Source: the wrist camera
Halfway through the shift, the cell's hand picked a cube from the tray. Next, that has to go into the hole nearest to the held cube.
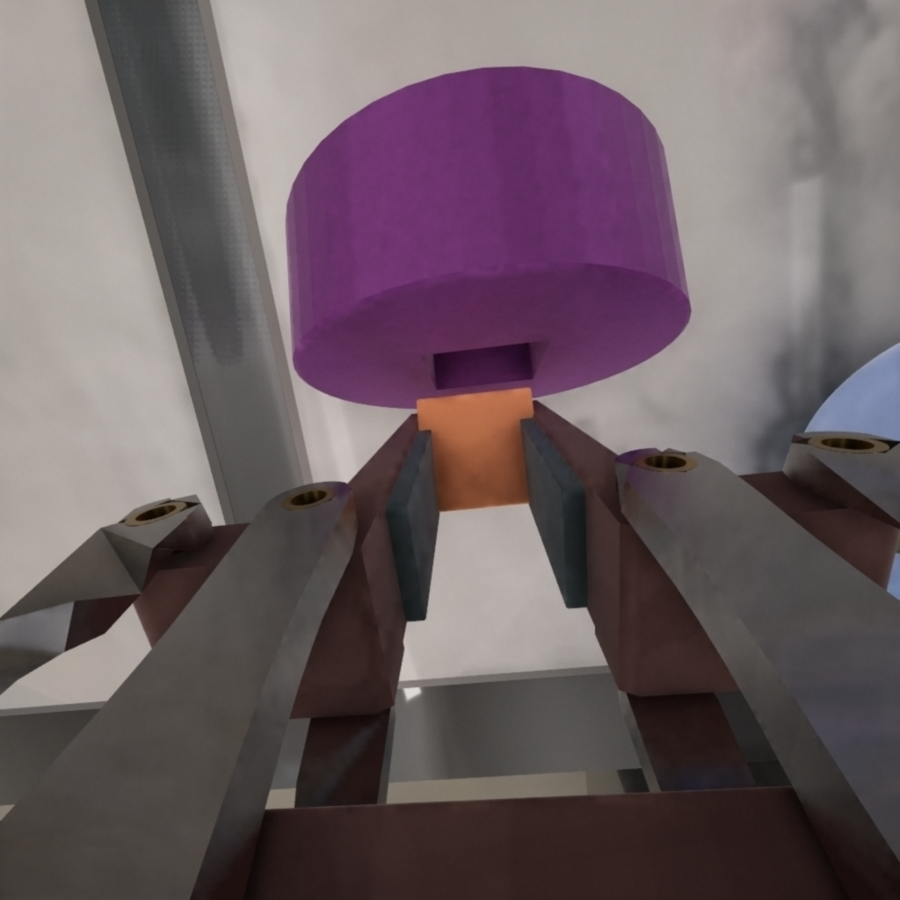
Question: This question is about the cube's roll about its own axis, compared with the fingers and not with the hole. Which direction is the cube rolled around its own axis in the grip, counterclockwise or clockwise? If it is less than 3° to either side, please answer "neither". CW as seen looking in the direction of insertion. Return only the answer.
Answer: neither
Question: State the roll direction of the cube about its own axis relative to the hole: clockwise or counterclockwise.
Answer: clockwise
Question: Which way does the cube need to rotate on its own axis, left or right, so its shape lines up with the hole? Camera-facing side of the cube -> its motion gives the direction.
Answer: left
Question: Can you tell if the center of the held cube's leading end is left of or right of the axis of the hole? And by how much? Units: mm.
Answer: left, 4.2 mm
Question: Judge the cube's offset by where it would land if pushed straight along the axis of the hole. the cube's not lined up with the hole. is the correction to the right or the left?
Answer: to the right
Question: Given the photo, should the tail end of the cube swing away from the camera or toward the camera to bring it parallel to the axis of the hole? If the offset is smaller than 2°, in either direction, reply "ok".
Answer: ok
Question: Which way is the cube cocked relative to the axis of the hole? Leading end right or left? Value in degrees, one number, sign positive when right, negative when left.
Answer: 0
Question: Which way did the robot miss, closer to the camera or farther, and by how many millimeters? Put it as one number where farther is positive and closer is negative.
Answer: +4.1 mm
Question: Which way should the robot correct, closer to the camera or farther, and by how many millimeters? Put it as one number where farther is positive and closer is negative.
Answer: -4.1 mm
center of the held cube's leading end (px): (472, 405)
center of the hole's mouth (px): (484, 368)
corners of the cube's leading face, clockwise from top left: (415, 399), (531, 386), (516, 411), (428, 420)
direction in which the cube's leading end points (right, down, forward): [-0.10, -0.99, 0.10]
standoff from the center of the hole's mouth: 8.8 mm
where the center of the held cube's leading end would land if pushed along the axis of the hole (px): (469, 375)
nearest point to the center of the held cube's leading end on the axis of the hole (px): (487, 400)
